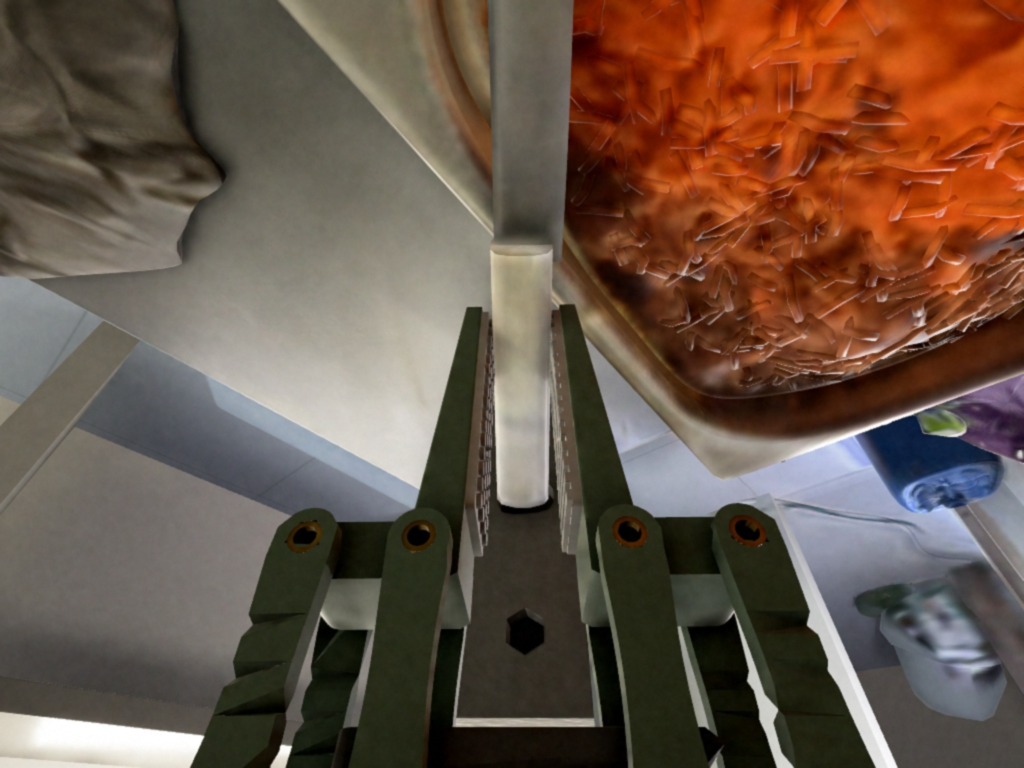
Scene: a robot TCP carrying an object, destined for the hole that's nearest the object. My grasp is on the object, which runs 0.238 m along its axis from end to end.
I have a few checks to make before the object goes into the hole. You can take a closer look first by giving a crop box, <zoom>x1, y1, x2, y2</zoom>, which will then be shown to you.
<zoom>430, 370, 660, 600</zoom>
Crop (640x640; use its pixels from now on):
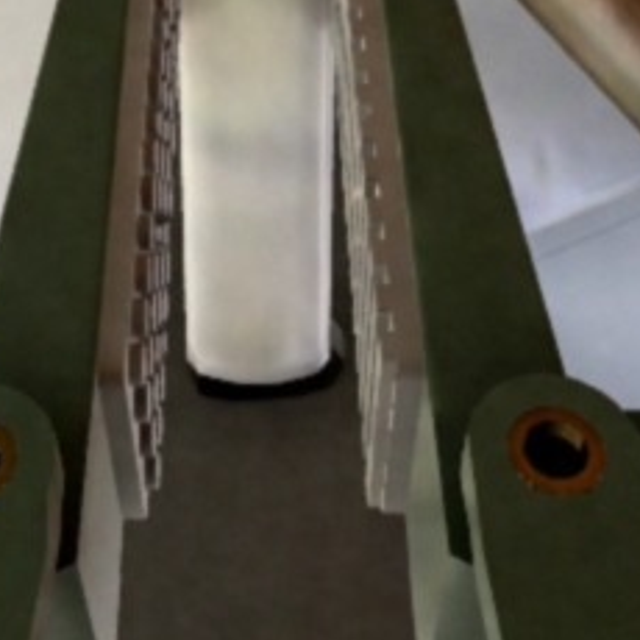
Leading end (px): [258, 364]
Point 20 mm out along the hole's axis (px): [250, 287]
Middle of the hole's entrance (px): [265, 354]
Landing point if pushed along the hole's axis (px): [266, 397]

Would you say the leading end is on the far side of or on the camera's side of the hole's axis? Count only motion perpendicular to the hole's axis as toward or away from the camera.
Camera's side

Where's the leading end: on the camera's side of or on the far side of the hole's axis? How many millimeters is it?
7.8 mm to the camera's side

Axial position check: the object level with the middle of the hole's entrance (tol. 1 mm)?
No
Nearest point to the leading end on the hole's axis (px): [257, 319]

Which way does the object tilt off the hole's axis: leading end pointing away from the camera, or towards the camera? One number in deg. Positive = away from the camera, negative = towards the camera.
-2.1
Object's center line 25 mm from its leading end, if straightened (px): [236, 274]
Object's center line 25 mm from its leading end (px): [257, 265]

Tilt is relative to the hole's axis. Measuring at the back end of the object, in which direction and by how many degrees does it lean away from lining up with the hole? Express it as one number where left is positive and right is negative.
-7.3°

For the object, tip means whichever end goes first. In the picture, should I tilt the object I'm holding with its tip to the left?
No
